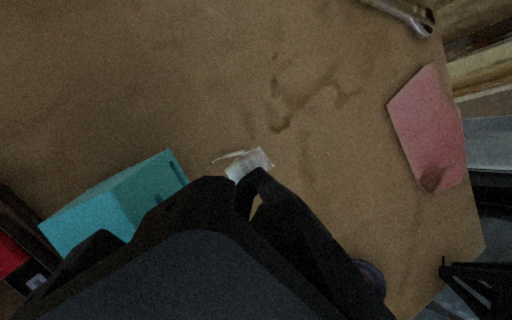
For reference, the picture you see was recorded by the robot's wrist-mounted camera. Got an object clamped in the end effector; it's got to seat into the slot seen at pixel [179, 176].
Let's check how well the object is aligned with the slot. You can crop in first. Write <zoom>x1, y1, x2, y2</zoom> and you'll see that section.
<zoom>120, 140, 260, 280</zoom>
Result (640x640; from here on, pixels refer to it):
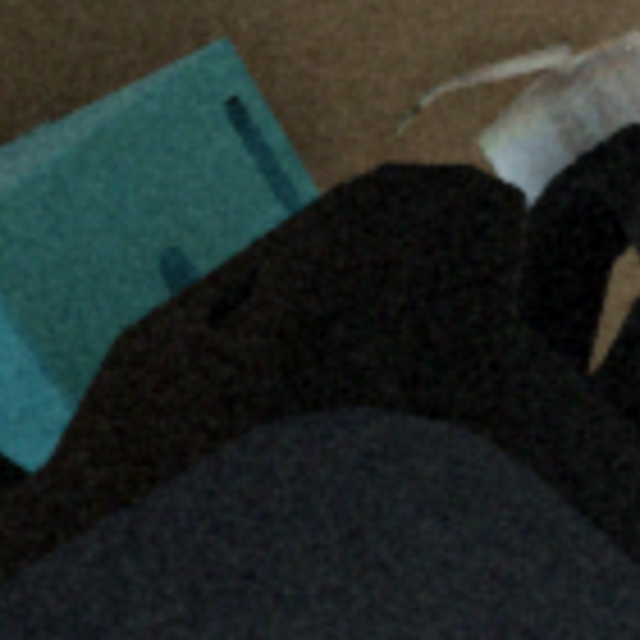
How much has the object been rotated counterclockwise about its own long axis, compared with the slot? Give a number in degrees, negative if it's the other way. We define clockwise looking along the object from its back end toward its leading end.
3
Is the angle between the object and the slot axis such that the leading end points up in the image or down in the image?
Down
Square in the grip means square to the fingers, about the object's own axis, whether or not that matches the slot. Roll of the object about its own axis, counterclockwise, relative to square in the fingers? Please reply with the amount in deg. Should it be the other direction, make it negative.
-7
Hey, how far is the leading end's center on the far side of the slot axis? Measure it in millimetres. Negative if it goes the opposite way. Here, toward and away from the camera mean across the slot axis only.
-9.3
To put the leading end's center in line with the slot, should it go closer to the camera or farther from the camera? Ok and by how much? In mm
9.3 mm farther
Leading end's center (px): (503,181)
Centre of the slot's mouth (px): (271,168)
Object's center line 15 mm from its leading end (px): (601,121)
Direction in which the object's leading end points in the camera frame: [-0.85, 0.52, 0.01]
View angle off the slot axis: 70 degrees
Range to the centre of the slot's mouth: 16.8 cm
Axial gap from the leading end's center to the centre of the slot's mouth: 30.2 mm
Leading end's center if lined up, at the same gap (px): (464,73)
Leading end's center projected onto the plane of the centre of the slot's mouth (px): (299,280)
